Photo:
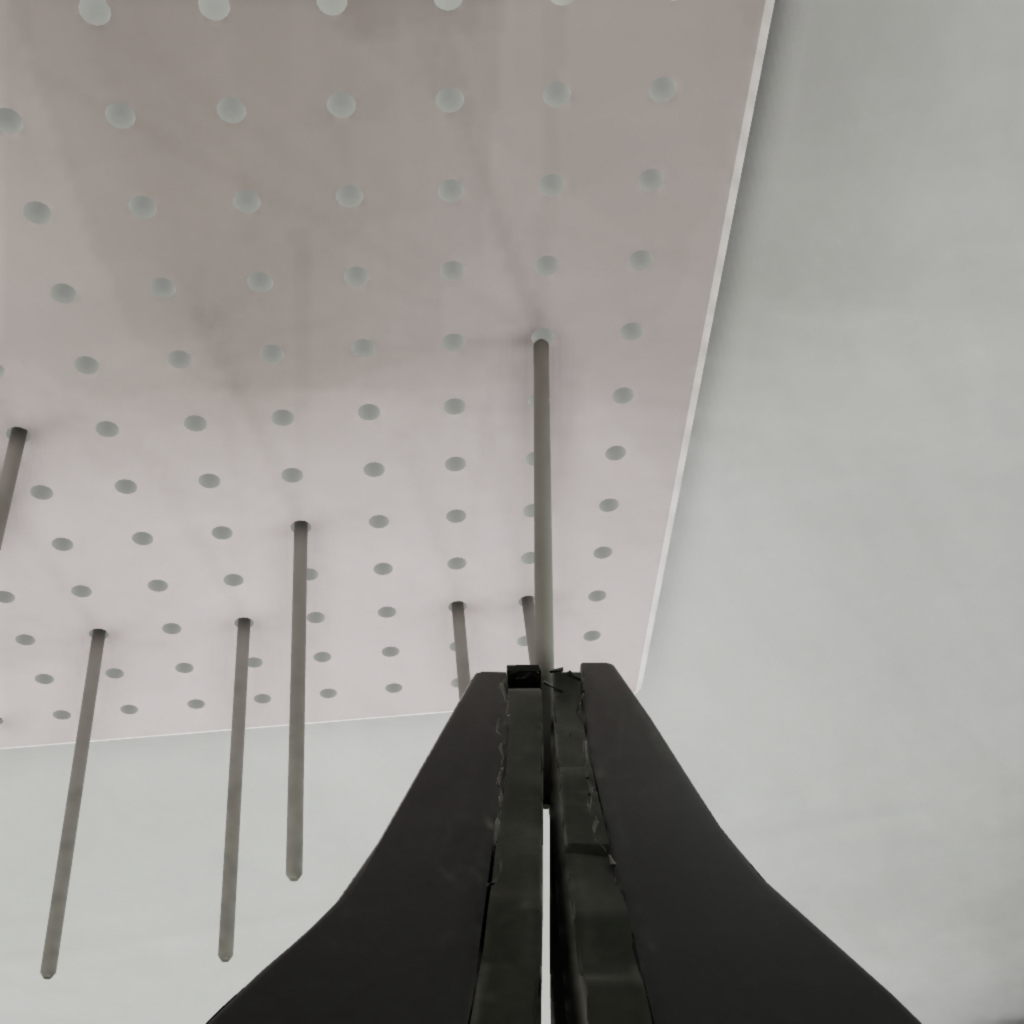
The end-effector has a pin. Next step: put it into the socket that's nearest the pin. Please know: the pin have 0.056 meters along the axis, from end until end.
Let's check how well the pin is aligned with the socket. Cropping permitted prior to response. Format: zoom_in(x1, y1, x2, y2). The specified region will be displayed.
zoom_in(470, 240, 740, 510)
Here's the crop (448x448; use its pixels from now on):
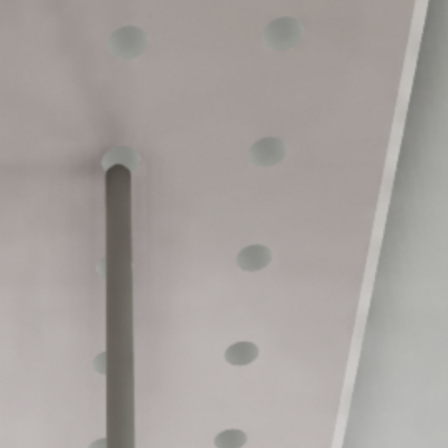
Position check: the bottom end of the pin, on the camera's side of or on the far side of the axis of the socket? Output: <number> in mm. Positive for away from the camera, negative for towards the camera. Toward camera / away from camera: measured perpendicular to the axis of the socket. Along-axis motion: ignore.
-0.1
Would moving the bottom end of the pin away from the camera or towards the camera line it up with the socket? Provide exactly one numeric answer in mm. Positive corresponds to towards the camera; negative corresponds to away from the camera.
-0.1
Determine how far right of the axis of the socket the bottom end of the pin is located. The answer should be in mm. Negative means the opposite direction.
-0.3
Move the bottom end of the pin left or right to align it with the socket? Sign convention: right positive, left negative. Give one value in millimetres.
0.3
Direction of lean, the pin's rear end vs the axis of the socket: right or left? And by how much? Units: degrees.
6 degrees left
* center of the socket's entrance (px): (120, 160)
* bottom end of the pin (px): (118, 168)
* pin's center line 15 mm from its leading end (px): (119, 333)
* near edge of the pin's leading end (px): (116, 159)
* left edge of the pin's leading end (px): (105, 170)
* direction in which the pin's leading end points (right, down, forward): [0.01, -0.77, 0.64]
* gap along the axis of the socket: 0.8 mm
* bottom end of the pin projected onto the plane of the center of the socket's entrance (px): (116, 160)
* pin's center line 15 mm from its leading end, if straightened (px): (145, 330)
